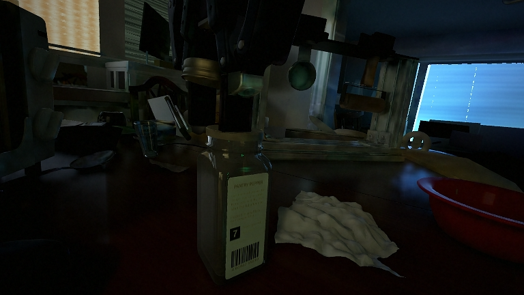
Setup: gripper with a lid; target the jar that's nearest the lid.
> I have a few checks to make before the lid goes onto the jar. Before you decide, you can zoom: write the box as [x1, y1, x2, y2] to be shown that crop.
[120, 10, 320, 210]
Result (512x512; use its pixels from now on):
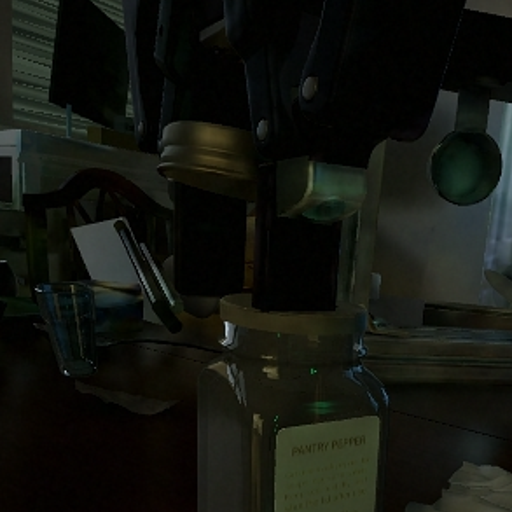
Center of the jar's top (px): [294, 302]
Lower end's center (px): [243, 192]
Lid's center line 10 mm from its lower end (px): [248, 155]
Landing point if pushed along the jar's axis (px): [237, 294]
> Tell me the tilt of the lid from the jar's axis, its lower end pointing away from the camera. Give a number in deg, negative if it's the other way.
-4
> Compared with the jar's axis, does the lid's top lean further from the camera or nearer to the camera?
Further
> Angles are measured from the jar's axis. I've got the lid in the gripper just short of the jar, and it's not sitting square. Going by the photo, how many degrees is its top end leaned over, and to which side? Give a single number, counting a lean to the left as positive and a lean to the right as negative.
-5°
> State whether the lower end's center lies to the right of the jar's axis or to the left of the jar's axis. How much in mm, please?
16.0 mm left
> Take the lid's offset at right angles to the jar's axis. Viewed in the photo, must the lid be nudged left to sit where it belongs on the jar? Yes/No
No
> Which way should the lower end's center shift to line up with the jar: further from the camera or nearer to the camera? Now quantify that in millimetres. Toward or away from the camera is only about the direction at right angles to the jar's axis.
Can't tell exactly from this view: somewhere between 13.0 mm nearer and 3.0 mm further. I'd look again from closer, or from another side.
